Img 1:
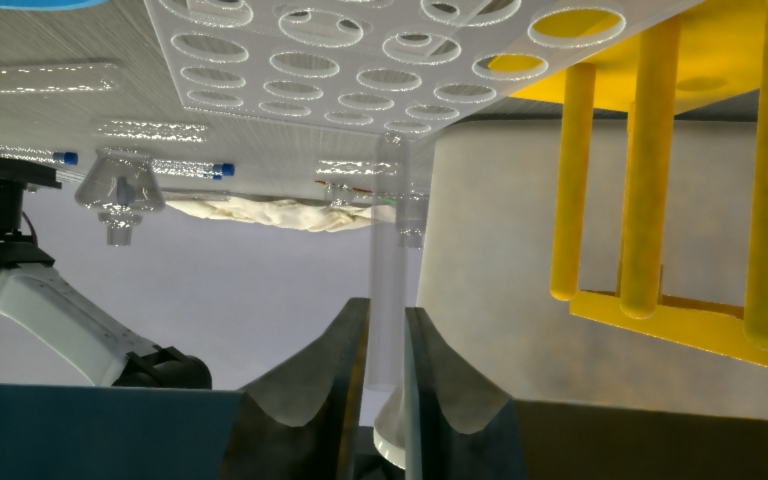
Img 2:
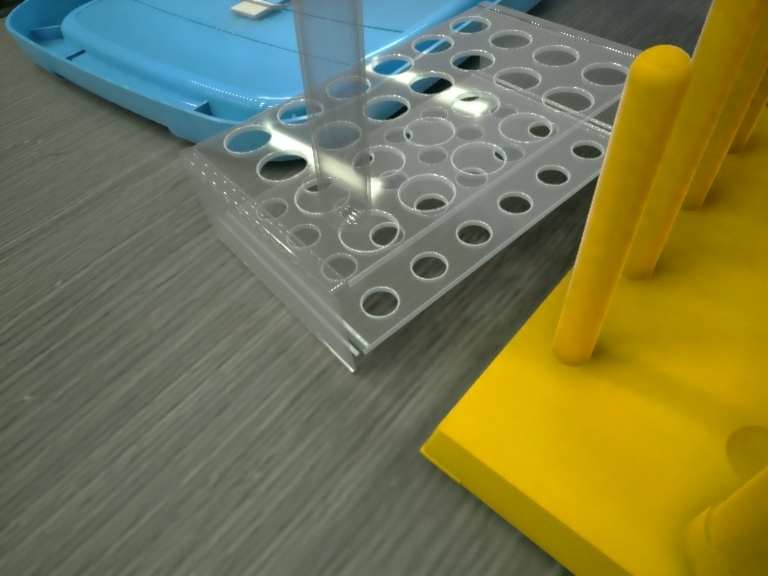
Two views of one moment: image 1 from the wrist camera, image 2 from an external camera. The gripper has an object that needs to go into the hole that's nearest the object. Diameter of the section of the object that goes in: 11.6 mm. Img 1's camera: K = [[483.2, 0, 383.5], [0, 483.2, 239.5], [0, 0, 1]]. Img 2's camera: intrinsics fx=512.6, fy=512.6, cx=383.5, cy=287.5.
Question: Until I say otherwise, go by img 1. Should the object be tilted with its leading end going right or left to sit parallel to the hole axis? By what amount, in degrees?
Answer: Right, 1.8 degrees
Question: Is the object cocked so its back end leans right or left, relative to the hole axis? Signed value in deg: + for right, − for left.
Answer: 1.8
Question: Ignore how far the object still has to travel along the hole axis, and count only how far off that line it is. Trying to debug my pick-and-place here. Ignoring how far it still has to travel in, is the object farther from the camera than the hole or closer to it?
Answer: Farther
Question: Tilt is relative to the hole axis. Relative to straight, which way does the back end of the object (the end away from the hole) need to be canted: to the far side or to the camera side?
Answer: Far side
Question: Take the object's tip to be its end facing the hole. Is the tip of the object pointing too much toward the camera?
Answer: No
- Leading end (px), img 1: x=393, y=131
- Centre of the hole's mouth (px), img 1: x=407, y=127
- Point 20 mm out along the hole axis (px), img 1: x=403, y=192
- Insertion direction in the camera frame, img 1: [0.07, -1.00, 0.00]
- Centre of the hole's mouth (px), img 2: x=368, y=229
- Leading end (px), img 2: x=348, y=226
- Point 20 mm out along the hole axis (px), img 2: x=357, y=158
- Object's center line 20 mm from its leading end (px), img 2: x=341, y=151
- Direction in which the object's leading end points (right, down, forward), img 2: [0.02, 0.69, 0.73]
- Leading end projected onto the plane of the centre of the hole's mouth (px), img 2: x=348, y=229
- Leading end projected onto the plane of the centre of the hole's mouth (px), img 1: x=393, y=128
